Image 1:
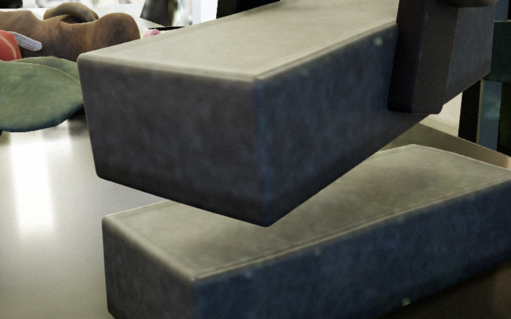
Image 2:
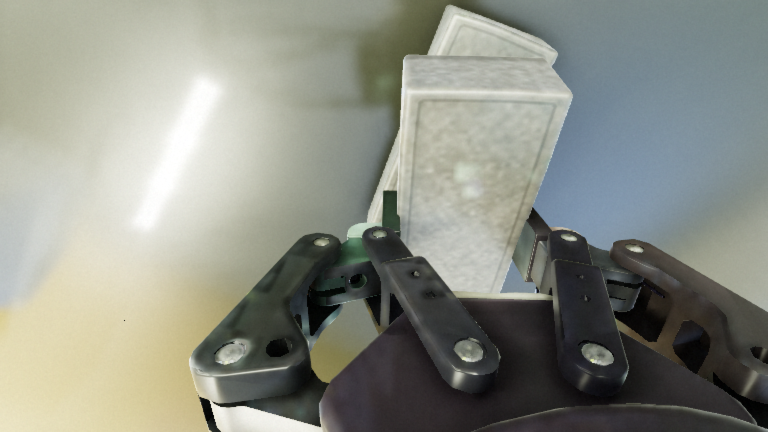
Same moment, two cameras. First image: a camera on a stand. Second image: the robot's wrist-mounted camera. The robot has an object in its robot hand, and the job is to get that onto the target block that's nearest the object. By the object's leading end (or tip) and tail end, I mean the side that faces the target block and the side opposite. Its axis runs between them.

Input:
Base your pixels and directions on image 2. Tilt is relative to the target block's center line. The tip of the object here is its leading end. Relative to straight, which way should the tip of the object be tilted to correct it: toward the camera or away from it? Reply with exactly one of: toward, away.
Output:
away

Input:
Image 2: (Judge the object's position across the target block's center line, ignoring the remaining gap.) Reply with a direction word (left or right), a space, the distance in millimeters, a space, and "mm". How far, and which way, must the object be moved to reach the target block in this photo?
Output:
right 1.2 mm

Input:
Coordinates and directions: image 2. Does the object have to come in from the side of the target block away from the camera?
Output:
Yes

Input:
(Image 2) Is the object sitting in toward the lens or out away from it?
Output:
out

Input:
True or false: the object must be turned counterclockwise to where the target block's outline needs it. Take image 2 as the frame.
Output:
False

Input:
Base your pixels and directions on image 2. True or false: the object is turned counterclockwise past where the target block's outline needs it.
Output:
True
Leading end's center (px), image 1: [328, 118]
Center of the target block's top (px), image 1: [334, 190]
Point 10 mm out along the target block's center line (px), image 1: [335, 158]
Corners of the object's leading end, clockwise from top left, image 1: [94, 180], [358, 62], [491, 74], [267, 233]
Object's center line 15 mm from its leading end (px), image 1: [327, 65]
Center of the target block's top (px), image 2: [446, 162]
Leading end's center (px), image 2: [449, 194]
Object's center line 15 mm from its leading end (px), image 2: [453, 217]
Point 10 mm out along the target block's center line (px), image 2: [448, 172]
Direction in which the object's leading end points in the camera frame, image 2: [0.02, -0.68, 0.73]
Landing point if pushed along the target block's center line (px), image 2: [445, 170]
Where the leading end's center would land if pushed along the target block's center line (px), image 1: [327, 194]

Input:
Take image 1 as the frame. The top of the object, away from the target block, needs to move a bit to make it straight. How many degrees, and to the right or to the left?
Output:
2° to the right

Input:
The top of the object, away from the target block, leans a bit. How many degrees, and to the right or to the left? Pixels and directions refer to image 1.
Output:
2° to the left

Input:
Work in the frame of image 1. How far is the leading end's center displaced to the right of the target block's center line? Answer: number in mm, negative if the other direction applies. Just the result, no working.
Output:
-2.2

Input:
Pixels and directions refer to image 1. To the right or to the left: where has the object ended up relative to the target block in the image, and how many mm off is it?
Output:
To the left, 2.2 mm
